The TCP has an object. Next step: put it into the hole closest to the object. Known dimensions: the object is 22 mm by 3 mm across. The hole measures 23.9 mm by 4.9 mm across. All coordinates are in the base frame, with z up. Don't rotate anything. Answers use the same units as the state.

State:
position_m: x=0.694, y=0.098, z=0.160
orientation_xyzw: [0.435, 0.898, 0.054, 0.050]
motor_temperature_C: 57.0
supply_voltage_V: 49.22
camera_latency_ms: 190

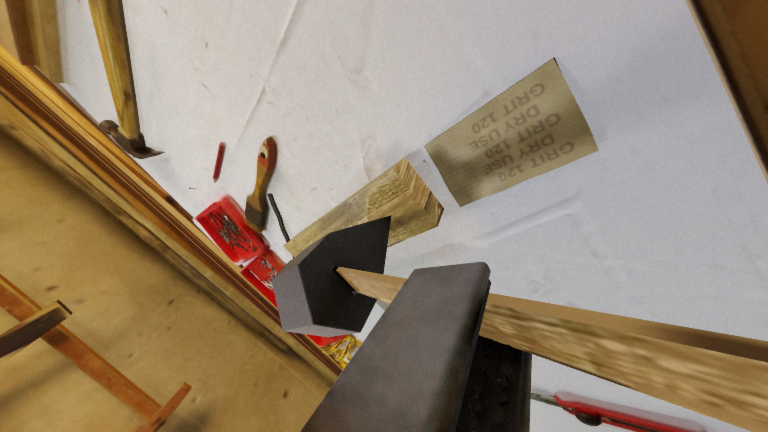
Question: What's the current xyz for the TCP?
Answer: x=0.694, y=0.098, z=0.160

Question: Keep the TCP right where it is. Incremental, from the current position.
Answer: x=0.000, y=0.000, z=0.000
